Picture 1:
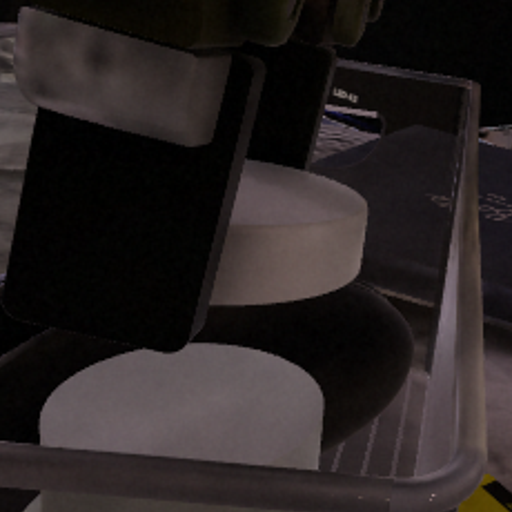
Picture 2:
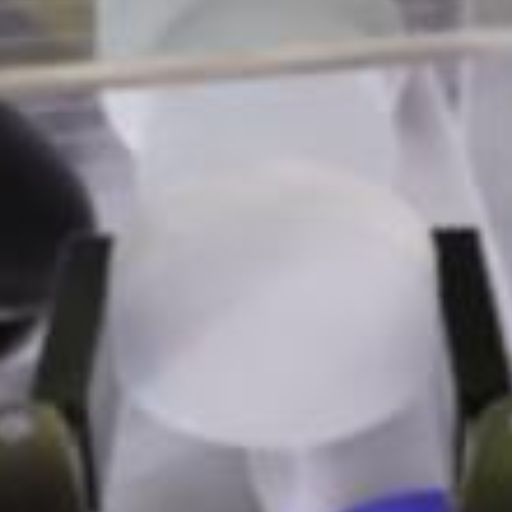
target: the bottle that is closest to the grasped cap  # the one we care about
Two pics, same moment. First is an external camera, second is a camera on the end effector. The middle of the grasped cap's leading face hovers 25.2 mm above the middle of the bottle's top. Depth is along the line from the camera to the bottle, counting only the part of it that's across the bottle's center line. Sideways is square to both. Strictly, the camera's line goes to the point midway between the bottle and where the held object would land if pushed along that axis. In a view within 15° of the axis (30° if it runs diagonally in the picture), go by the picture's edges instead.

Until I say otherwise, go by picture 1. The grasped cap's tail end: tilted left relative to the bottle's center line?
no
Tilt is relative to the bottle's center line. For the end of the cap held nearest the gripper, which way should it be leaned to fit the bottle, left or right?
left
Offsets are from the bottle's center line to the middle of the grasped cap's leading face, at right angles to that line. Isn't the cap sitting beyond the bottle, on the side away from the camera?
Yes
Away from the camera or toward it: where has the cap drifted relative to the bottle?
Away from it
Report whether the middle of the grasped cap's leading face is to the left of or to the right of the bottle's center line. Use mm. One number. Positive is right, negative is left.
0
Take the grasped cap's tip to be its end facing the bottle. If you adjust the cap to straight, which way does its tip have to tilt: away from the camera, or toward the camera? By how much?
Away from the camera, 4.7 degrees
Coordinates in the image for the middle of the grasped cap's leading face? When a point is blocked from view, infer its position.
(204, 251)
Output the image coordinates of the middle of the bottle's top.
(191, 402)
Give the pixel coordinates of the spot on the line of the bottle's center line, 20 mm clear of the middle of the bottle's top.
(199, 287)
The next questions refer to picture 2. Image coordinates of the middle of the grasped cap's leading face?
(273, 286)
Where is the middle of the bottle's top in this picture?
(268, 170)
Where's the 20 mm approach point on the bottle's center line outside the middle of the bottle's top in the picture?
(282, 258)
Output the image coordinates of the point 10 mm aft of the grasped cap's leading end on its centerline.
(274, 336)
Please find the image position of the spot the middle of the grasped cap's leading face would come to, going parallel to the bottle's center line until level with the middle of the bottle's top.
(255, 172)
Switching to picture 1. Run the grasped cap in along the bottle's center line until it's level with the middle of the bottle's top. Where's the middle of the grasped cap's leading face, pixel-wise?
(194, 395)
